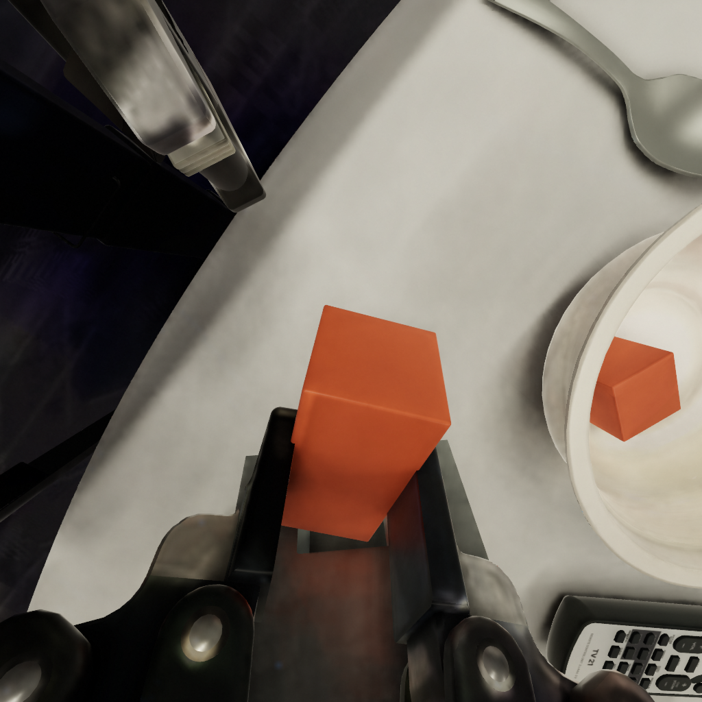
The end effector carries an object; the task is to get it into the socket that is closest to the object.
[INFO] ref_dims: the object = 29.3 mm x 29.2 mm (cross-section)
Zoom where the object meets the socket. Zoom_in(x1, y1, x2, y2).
zoom_in(260, 310, 560, 610)
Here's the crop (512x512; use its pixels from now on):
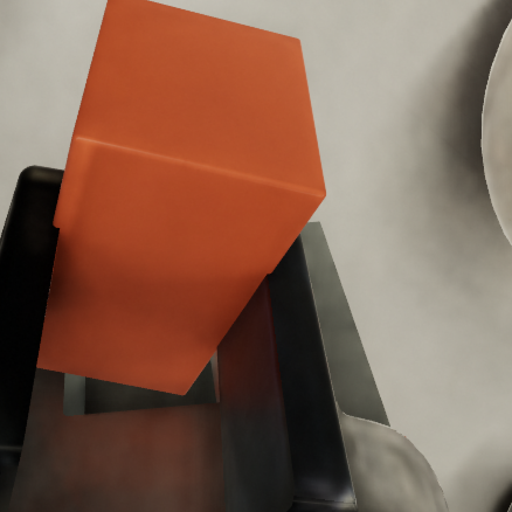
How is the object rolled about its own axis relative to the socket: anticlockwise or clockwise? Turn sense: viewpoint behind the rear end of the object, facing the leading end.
Clockwise
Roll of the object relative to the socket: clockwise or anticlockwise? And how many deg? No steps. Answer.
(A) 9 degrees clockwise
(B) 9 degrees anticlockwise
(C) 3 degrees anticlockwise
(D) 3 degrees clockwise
A
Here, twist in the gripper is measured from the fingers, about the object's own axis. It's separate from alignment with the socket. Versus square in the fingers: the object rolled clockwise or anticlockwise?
Clockwise
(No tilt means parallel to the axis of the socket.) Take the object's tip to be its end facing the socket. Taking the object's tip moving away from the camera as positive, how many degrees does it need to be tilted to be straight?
-5°
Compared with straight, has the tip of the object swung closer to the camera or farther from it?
farther
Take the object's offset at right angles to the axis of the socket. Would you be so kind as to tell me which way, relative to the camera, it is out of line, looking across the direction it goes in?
Away from the camera
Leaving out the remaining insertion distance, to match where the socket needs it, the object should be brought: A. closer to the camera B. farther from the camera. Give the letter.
A
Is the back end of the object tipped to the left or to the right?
right
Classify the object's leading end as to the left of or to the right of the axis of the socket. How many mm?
4.7 mm left
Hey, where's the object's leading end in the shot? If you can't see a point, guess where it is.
[115, 302]
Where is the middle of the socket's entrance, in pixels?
[143, 327]
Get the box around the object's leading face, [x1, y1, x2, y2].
[21, 222, 191, 397]
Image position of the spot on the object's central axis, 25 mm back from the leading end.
[145, 229]
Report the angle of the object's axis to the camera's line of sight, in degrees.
29
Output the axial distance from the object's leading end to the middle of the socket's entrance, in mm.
7.0
